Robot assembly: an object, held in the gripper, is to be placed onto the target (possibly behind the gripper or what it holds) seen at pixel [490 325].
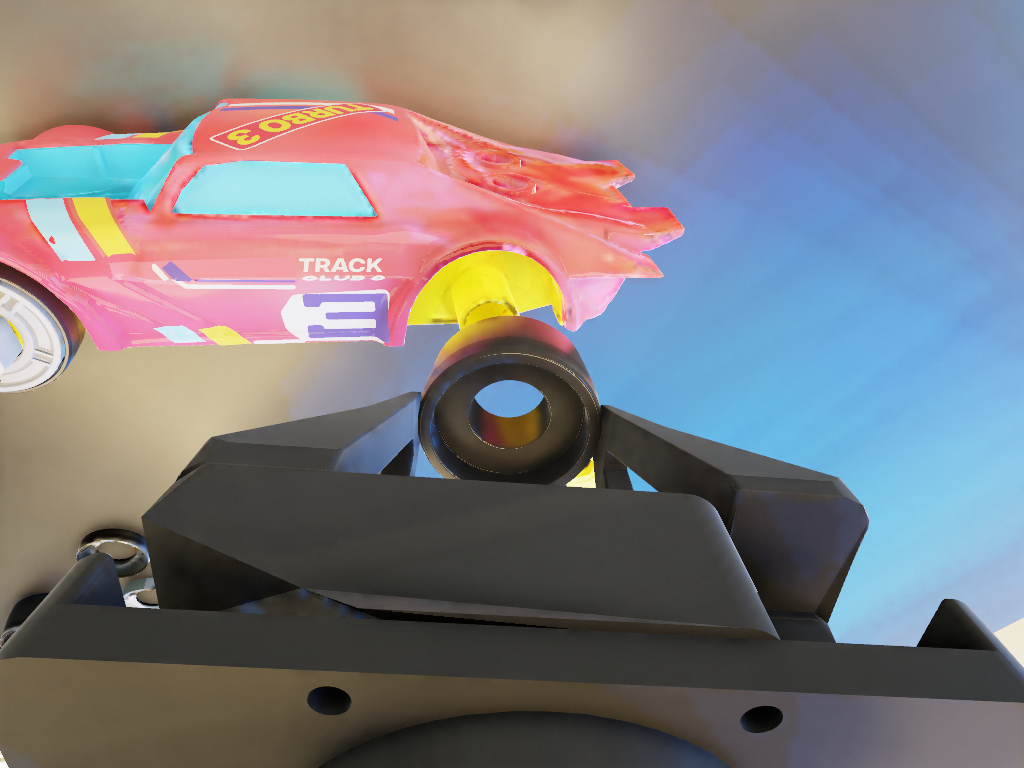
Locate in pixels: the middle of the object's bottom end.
[509, 385]

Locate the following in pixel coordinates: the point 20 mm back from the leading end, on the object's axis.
[509, 425]

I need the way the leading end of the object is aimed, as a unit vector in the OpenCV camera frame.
[-0.01, -0.51, 0.86]

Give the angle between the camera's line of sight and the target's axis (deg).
34°

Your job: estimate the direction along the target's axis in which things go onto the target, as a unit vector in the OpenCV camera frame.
[-0.19, -0.62, 0.76]

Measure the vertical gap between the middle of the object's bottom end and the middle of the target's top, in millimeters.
31.9 mm

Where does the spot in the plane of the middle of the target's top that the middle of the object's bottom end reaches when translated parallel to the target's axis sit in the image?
[490, 325]

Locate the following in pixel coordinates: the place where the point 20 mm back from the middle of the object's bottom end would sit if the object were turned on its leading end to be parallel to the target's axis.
[523, 433]

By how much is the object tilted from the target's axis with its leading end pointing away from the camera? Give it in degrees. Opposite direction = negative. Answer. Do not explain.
10

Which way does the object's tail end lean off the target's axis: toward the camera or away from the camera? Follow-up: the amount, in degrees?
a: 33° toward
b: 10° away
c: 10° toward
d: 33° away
c

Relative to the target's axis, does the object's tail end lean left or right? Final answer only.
left

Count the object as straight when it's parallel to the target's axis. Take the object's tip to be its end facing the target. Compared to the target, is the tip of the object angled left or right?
Right.

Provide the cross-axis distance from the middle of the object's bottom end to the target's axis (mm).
0.1 mm

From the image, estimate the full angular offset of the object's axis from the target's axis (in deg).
13°
